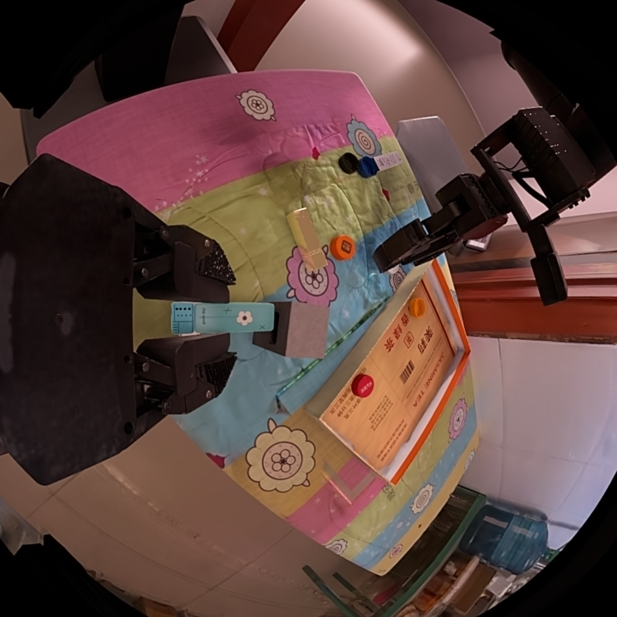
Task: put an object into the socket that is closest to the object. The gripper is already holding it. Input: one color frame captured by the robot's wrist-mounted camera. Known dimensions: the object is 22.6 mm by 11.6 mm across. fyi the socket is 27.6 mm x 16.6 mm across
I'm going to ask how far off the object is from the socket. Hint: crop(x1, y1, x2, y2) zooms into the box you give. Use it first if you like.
crop(160, 250, 320, 410)
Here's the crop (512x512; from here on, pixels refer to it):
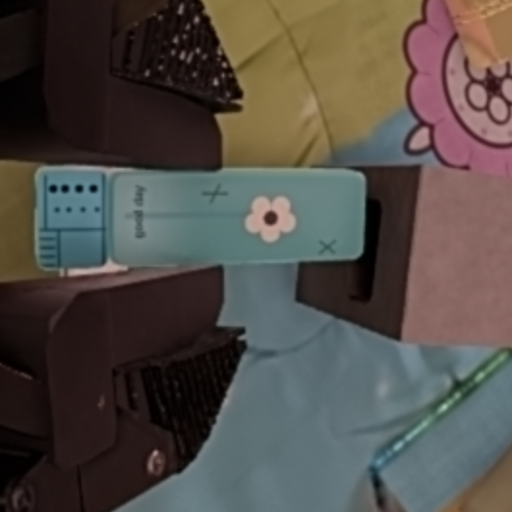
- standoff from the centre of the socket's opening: 4 mm
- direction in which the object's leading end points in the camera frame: [0.85, 0.00, 0.53]
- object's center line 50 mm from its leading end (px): x=168, y=216
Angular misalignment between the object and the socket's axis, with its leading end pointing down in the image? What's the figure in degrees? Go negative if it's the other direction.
-7
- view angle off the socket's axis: 65°
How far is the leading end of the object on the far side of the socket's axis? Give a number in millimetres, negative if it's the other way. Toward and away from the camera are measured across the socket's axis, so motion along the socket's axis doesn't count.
-3
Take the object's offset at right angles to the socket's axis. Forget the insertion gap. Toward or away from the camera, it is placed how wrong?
Too much toward the camera
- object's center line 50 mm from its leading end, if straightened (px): x=170, y=189
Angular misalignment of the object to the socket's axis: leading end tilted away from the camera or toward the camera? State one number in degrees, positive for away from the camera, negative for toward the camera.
0
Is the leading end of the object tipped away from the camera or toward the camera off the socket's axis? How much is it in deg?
0°
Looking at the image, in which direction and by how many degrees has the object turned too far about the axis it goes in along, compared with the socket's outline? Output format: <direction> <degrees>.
clockwise 5
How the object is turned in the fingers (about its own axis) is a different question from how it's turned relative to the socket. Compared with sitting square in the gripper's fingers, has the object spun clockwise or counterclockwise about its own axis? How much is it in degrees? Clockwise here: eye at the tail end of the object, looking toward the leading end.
clockwise, 8°
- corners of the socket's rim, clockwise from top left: x=356, y=197, x=383, y=199, x=370, y=306, x=345, y=297
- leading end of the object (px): x=359, y=213
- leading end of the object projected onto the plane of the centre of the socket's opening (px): x=371, y=215
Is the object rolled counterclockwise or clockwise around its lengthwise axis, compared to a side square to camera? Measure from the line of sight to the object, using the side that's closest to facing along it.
clockwise
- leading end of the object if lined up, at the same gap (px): x=351, y=249
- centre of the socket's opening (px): x=363, y=250
